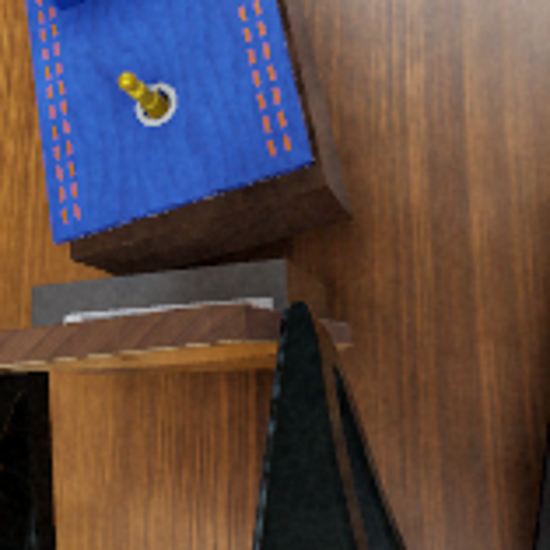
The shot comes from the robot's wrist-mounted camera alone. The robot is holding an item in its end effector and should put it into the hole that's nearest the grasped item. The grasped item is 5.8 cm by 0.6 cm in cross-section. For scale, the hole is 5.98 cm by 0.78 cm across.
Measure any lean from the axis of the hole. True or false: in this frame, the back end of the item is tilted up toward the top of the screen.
False
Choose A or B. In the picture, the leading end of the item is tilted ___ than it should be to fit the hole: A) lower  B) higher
B
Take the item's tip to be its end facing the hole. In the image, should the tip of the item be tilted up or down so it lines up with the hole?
down
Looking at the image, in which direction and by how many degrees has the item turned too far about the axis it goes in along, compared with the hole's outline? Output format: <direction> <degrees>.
counterclockwise 2
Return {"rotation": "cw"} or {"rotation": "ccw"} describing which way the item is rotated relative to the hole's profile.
{"rotation": "ccw"}
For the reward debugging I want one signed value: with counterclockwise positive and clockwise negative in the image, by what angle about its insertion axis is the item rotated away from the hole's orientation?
2°
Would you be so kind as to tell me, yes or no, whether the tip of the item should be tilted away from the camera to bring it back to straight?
No
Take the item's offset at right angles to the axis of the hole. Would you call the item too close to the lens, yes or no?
Yes
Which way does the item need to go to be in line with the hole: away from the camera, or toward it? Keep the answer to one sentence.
It needs to go away from the camera.
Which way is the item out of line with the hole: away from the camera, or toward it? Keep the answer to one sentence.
It is out of line toward the camera.
